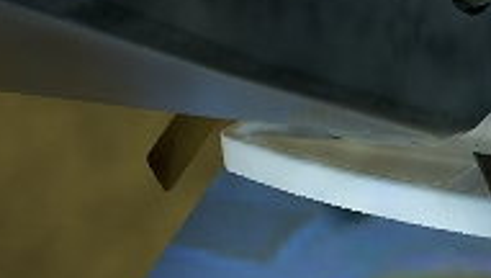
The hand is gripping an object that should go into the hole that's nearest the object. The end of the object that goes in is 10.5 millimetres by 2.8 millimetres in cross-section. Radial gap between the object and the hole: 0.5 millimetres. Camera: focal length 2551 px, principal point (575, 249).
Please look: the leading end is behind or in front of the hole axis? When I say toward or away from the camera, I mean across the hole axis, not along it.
Behind
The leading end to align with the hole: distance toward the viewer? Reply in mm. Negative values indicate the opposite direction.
+1
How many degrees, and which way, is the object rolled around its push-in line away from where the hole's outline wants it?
25° clockwise.
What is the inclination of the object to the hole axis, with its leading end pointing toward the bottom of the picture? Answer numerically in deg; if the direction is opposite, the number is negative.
0
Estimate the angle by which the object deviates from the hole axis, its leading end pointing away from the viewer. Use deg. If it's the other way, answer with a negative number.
0
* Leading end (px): (228, 143)
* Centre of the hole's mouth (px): (197, 118)
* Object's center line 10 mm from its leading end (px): (342, 159)
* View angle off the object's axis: 52 deg
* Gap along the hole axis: 2 mm
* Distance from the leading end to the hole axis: 2 mm
